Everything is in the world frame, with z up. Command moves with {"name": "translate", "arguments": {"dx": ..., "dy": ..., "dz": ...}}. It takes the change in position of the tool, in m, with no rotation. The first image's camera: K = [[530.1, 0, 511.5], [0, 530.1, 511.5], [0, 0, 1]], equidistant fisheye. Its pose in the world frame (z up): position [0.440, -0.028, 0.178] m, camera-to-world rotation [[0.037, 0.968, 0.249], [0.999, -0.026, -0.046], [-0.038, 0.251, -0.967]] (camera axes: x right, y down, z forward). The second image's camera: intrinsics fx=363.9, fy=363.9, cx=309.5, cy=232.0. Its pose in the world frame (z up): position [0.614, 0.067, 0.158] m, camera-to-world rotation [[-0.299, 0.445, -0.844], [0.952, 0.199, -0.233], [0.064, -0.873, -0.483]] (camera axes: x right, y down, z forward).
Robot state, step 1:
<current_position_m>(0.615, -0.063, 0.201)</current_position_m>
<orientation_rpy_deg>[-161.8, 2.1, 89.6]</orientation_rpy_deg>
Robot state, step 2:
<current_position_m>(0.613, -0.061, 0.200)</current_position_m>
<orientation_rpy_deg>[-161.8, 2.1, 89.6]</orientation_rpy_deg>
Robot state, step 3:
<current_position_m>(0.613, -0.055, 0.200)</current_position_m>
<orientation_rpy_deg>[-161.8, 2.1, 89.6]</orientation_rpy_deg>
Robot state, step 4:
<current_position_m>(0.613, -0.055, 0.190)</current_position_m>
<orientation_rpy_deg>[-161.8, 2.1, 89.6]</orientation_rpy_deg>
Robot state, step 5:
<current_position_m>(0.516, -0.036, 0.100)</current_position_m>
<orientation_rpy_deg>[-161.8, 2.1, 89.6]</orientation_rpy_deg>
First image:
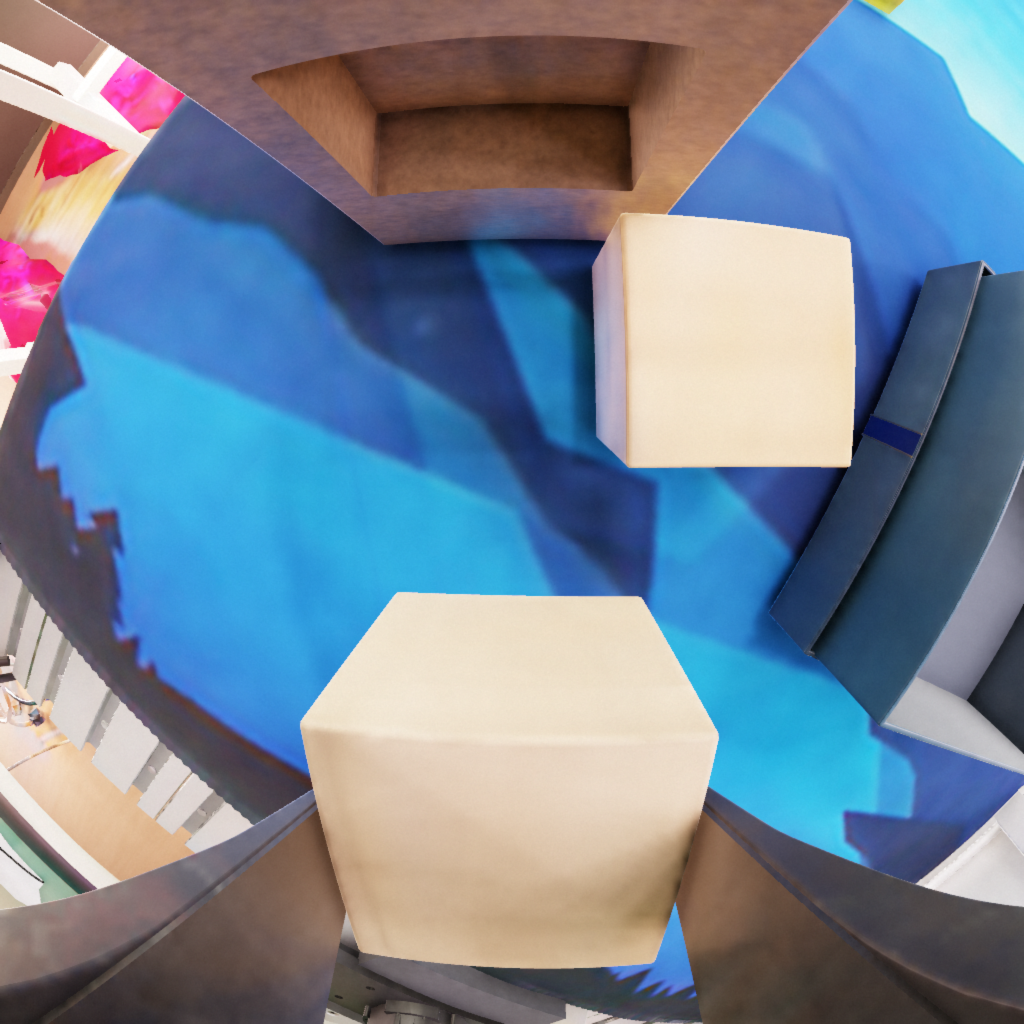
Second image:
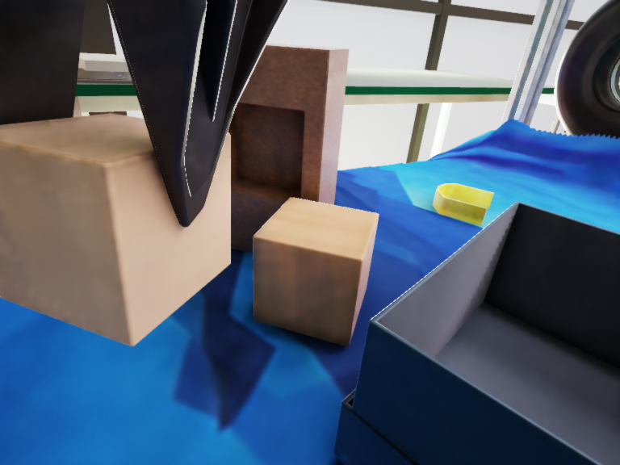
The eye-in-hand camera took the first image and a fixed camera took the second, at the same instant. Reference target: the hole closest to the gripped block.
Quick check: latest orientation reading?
[-161.8, 2.1, 89.6]

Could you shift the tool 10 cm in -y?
{"name": "translate", "arguments": {"dx": 0.000, "dy": -0.100, "dz": 0.000}}

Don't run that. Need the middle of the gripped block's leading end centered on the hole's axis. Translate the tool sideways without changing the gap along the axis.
{"name": "translate", "arguments": {"dx": 0.000, "dy": -0.005, "dz": -0.009}}
